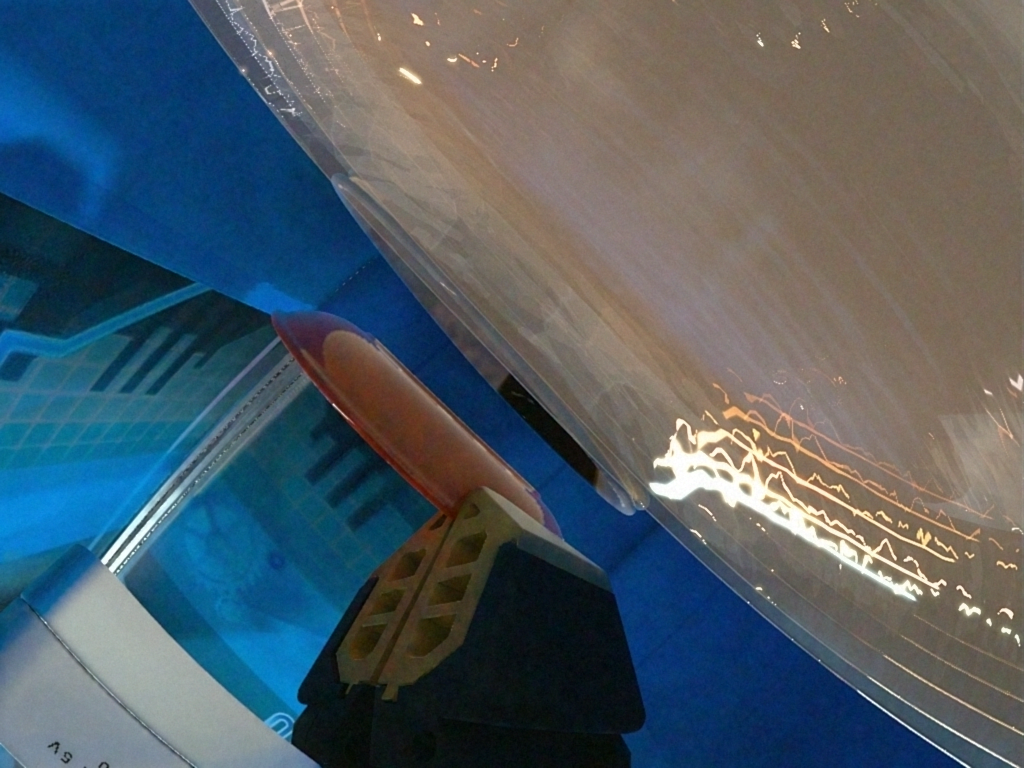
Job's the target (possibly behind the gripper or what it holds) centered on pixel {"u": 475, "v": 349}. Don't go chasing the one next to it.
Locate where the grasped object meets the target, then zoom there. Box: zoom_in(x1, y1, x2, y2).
zoom_in(260, 10, 820, 570)
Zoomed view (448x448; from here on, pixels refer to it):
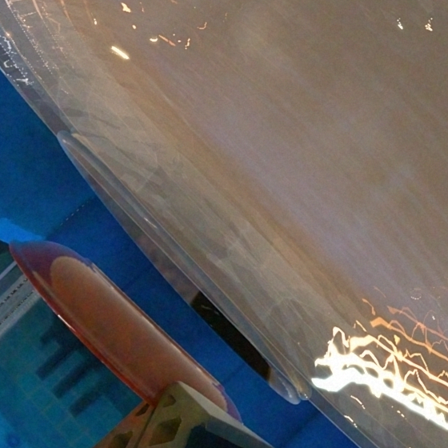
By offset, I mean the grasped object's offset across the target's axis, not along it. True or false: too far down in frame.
True
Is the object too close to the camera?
No.
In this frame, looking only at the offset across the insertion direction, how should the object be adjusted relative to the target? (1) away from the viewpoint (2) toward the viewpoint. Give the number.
2
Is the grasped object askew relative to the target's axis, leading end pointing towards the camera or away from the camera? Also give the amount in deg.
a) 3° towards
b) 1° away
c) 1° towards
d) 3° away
d
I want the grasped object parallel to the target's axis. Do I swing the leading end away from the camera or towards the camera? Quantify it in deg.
Towards, 3°
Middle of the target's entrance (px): (172, 271)
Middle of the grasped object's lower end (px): (155, 323)
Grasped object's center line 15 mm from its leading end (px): (133, 346)
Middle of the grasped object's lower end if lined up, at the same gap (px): (135, 304)
